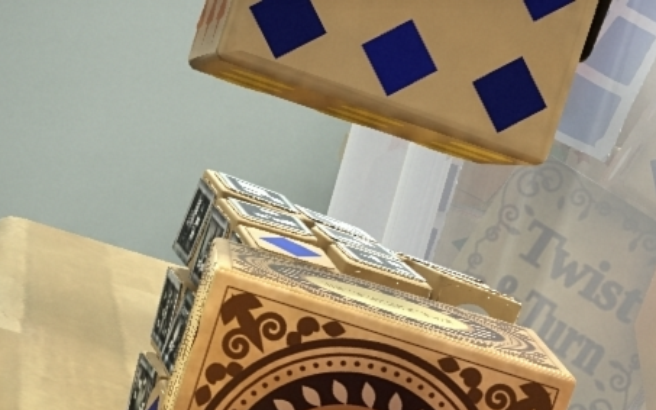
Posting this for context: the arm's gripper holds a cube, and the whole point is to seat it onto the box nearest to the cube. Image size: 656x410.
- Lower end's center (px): (356, 117)
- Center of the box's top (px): (386, 300)
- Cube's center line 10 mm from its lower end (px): (375, 59)
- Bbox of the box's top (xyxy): [212, 229, 580, 378]
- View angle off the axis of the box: 85°
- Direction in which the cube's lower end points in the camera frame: [-0.31, 0.95, 0.01]
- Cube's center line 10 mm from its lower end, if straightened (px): (374, 59)
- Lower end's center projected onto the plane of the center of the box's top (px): (309, 266)
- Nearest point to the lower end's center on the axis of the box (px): (435, 146)

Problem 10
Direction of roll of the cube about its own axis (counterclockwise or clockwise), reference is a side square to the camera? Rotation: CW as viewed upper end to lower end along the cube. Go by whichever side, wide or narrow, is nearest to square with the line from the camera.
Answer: Counterclockwise

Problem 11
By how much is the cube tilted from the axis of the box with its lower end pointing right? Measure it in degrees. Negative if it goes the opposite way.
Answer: 0

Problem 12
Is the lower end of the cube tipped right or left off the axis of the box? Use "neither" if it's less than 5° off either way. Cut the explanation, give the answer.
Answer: neither

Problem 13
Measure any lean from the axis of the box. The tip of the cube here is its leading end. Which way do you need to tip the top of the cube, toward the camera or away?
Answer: toward

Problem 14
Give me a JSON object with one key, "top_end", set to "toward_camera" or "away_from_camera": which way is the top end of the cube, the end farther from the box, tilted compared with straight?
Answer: {"top_end": "away_from_camera"}

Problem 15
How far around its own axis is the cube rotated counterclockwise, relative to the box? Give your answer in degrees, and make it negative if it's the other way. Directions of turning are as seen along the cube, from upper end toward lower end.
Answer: +4

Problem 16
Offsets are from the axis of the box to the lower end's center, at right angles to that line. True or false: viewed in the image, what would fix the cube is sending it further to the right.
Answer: True

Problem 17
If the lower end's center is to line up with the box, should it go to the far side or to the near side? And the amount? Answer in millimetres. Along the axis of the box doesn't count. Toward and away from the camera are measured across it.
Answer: Hard to tell from this view: probably between 21.0 mm to the near side and 9.0 mm to the near side. I'd look again from closer, or from another side.
